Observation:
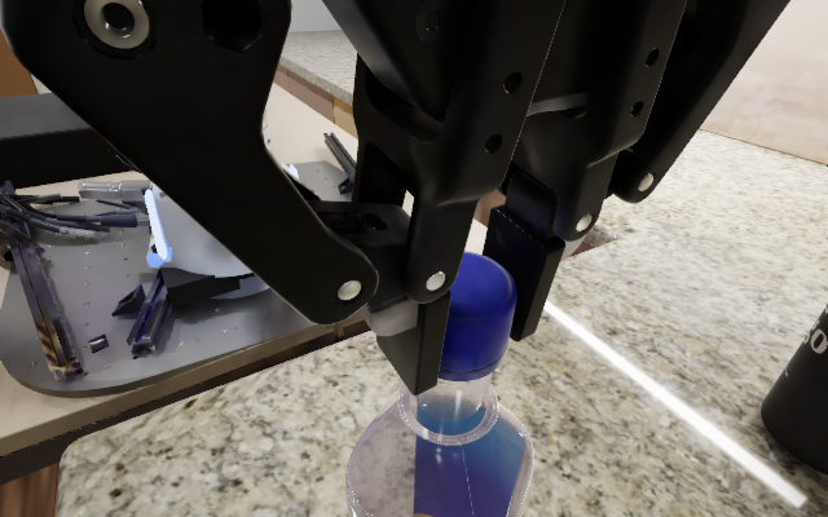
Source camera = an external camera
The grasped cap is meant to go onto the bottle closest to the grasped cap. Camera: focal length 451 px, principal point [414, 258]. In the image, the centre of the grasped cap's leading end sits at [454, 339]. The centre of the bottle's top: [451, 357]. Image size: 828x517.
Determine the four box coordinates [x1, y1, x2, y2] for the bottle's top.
[410, 330, 493, 390]
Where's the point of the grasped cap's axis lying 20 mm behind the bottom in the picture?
[460, 289]
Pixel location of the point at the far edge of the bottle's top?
[454, 330]
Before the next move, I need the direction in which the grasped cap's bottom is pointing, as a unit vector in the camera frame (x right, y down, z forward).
[-0.02, 0.79, 0.61]
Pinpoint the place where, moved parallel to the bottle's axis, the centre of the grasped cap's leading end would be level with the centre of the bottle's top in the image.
[453, 357]
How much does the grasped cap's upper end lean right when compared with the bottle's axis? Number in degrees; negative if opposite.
1
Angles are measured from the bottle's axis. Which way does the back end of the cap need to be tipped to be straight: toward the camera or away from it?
The back end needs to be tipped away from the camera.
